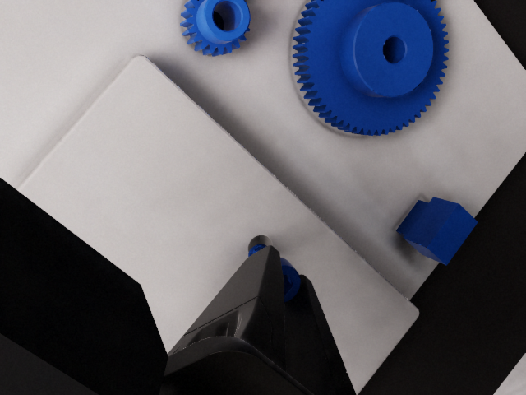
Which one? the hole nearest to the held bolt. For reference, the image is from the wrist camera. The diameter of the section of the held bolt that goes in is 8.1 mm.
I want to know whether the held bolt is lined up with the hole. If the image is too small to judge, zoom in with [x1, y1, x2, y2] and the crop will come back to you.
[200, 200, 300, 300]
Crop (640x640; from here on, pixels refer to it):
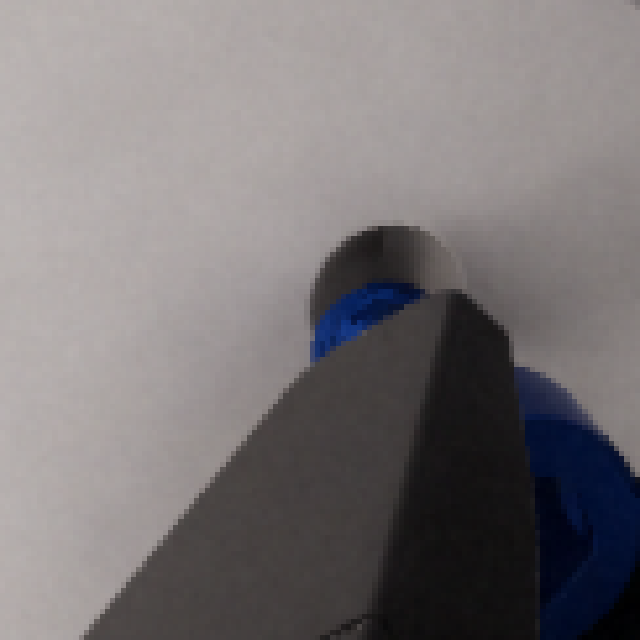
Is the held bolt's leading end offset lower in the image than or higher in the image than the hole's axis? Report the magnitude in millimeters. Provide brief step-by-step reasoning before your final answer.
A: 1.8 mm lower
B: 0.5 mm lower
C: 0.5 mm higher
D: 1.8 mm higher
Leading end at (379, 346), hole at (388, 304)
Gap along the axis ≈ 2.1 mm
Pushed straight in, it lands at (367, 336)
Its miss has a component of 30.5 px toward the bottom of the picture
Scale that way ≈ 17.18 px/mm
Offset = 30.5 / 17.18 = 1.8 mm
Final answer: A
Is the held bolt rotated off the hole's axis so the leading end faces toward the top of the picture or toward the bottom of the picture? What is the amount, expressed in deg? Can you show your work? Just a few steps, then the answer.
Leading end at (379, 346)
10 mm back along its center line: (425, 409)
If it were straight, that would be at (441, 395)
The difference has a component of 12.5 px toward the bottom of the picture
At about 18.13 px/mm, that's 12.5 / 18.13 = 0.7 mm
Its tail end leans asin(0.7 / 10) = 4° that way, so its leading end points toward the top of the picture
Final answer: 4° up
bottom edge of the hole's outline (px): (388, 382)
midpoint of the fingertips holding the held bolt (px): (475, 426)
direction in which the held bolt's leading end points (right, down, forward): [-0.25, -0.24, 0.94]
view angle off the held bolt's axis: 24°
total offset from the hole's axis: 2.2 mm
